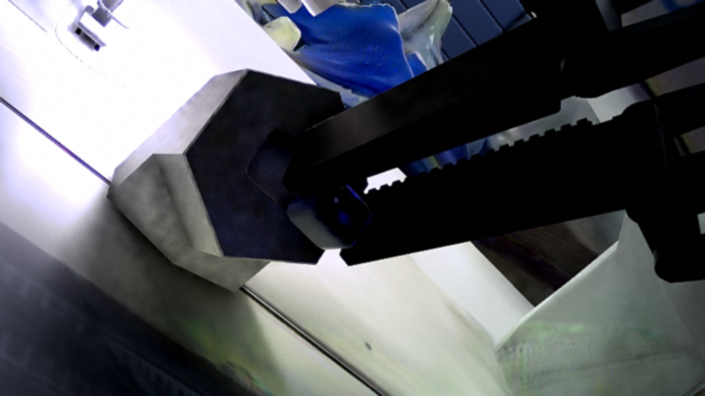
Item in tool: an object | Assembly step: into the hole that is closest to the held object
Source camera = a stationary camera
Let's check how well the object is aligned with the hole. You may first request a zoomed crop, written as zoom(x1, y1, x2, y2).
zoom(160, 40, 430, 310)
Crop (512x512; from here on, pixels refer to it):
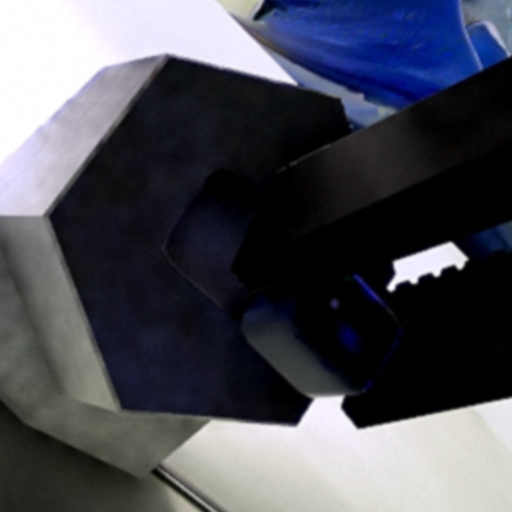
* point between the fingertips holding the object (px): (336, 293)

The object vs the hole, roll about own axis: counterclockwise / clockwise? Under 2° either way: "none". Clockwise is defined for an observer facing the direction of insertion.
clockwise

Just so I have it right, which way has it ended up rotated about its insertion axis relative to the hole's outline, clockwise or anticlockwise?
Clockwise
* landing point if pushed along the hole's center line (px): (248, 325)
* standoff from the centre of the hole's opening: 13.8 mm

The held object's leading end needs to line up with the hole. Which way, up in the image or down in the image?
up

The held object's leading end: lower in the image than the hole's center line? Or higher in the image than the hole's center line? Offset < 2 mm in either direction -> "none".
lower

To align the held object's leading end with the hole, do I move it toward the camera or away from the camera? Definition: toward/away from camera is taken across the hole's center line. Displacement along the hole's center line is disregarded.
toward

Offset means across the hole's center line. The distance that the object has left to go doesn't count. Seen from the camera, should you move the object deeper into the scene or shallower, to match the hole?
Shallower

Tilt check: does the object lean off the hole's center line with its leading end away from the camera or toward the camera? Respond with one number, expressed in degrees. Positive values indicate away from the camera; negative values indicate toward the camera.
-2
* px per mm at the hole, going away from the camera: 5.8
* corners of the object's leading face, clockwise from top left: (280, 258), (355, 335), (308, 405), (229, 328)
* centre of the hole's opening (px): (236, 247)
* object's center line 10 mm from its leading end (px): (333, 326)
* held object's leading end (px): (294, 332)
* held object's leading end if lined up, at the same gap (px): (282, 249)
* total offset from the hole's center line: 12.2 mm
